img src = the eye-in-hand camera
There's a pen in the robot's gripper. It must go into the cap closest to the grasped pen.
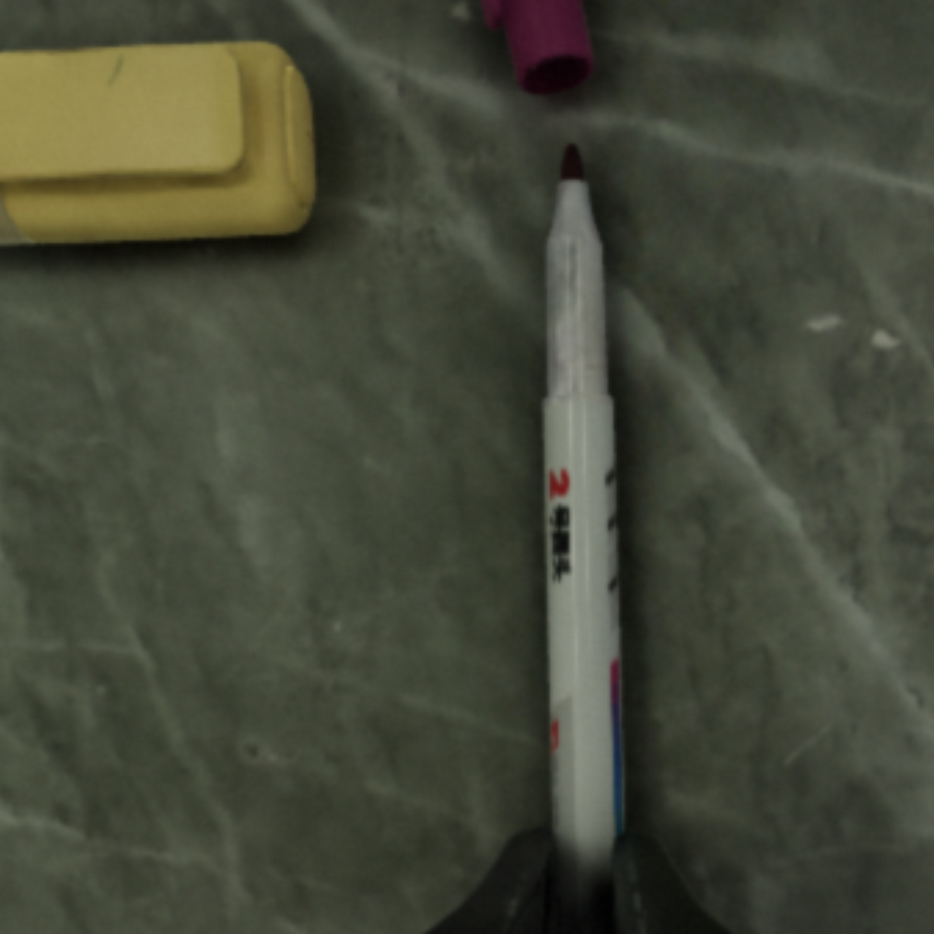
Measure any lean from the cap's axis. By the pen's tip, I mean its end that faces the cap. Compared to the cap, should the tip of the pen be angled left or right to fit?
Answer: Left.
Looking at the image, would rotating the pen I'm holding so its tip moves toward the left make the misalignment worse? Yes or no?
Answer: No
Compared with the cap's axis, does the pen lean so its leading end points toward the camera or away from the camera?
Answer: Away
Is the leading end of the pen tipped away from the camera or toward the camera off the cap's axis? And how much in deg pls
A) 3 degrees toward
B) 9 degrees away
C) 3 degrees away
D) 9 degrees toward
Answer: C
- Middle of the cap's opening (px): (556,75)
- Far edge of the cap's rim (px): (559,90)
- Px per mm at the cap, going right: 7.3
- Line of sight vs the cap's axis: 66 degrees
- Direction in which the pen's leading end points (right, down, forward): [-0.02, -1.00, -0.08]
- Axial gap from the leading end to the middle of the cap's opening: 8.4 mm
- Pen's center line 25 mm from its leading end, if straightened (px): (611,324)
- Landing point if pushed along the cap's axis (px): (557,81)
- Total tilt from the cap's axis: 12 degrees
